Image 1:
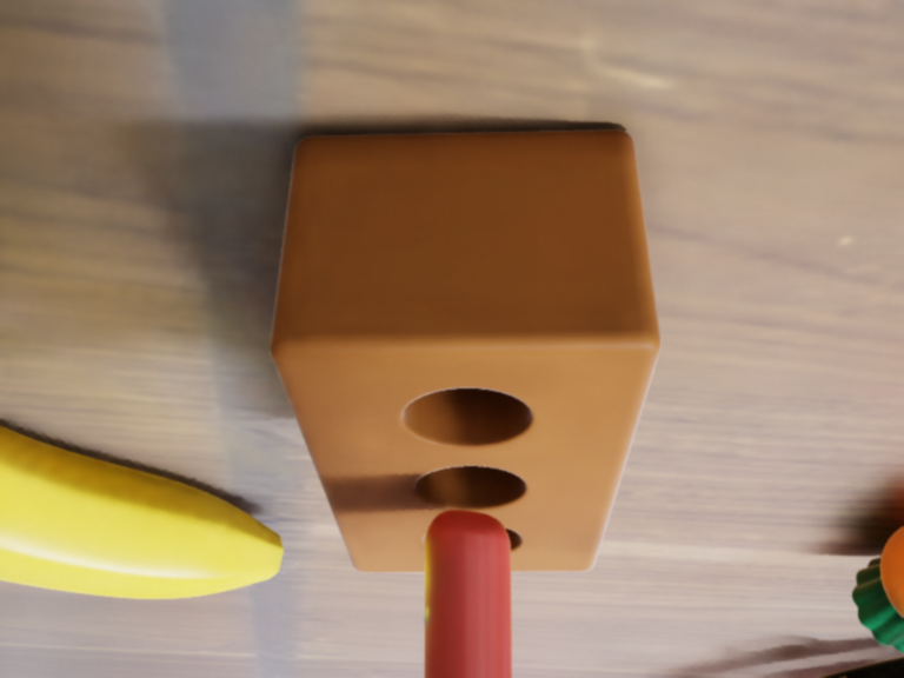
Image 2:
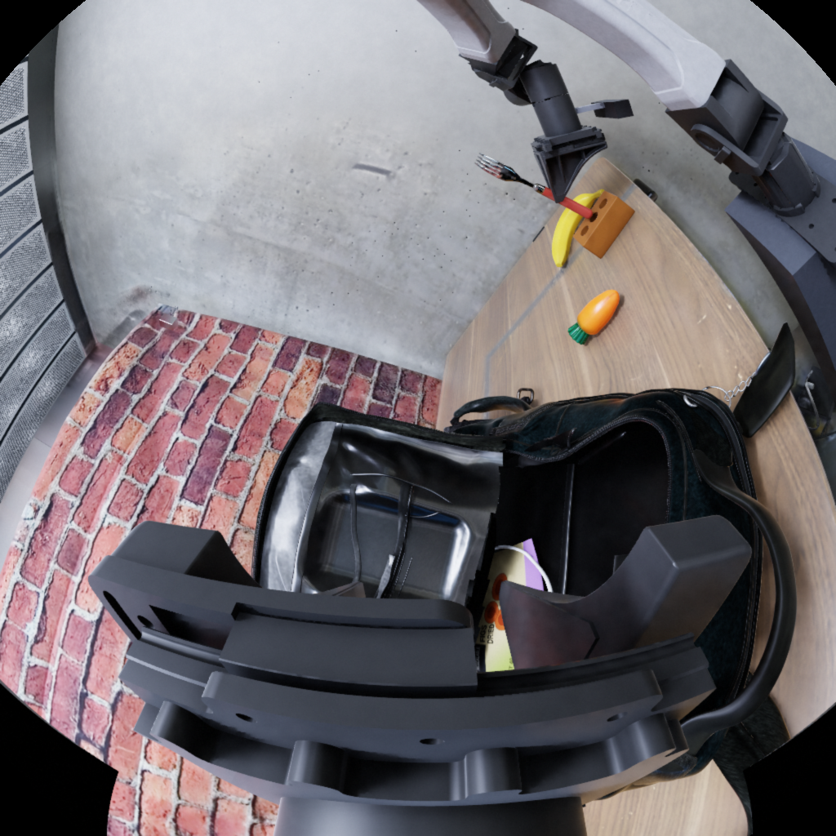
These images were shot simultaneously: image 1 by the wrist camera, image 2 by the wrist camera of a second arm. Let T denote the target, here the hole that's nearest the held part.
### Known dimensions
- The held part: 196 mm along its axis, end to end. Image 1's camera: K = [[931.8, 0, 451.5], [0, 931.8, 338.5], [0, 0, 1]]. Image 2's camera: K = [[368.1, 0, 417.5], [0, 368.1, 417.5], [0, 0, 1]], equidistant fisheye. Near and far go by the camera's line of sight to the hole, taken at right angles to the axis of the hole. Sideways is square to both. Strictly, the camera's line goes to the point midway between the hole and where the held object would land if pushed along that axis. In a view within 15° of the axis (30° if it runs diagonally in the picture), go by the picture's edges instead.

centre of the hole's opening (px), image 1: (470, 488)
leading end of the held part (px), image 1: (467, 513)
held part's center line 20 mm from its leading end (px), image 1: (458, 629)
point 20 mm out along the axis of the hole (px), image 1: (470, 599)
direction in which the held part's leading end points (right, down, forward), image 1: [0.08, -0.89, 0.44]
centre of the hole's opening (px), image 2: (593, 217)
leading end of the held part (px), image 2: (591, 215)
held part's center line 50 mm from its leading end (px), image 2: (564, 200)
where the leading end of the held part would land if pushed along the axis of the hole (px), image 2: (593, 217)
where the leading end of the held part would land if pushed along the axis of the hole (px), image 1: (467, 489)
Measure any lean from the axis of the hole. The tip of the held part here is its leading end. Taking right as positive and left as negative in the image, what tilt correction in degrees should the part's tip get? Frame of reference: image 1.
-4.6°
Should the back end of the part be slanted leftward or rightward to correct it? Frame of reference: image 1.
It should be slanted rightward.
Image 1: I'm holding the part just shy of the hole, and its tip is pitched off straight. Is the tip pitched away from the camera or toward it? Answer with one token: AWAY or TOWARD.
TOWARD
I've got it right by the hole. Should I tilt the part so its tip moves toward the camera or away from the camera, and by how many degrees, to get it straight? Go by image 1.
Tip away from the camera, 5.7°
